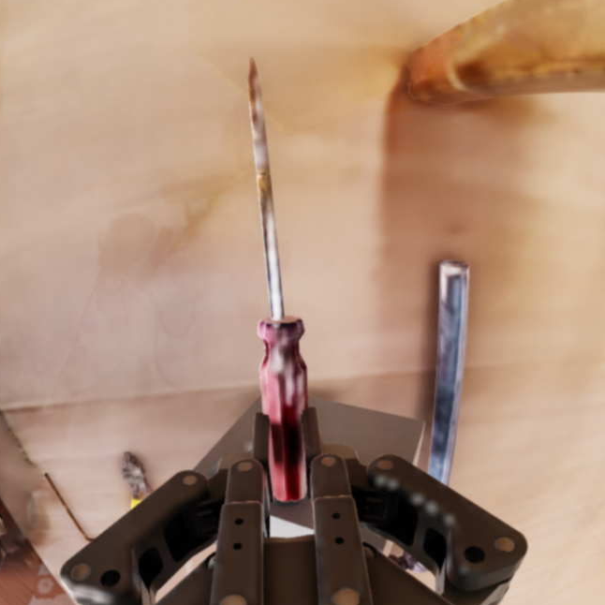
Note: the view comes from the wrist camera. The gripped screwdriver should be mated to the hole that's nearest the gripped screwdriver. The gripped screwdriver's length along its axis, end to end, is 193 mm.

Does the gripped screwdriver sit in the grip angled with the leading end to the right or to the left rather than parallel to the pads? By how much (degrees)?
1° left
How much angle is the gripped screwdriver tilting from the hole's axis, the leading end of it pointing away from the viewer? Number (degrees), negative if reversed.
-11
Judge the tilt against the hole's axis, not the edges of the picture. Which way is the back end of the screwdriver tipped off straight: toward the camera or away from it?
The back end is tipped away from the camera.
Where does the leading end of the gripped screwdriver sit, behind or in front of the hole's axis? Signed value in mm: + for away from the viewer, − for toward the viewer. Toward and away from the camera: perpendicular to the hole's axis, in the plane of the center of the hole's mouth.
-5.4
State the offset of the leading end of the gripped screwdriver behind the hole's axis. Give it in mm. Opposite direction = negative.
-5.4
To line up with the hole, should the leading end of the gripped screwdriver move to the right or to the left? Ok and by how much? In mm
1.7 mm left
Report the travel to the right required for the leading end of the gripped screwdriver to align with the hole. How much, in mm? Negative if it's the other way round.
-1.7
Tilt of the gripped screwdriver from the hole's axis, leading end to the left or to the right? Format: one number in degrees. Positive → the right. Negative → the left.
-1
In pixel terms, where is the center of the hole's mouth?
(286, 489)
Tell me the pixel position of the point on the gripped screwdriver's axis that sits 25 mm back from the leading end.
(287, 449)
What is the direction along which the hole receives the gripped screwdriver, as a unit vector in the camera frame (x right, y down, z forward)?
[0.07, 0.82, 0.56]
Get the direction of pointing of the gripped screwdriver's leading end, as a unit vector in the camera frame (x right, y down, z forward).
[0.07, 0.92, 0.39]
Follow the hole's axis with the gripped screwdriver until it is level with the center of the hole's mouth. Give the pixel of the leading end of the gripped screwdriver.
(290, 497)
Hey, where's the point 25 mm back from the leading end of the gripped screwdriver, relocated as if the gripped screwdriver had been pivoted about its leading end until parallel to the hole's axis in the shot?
(287, 455)
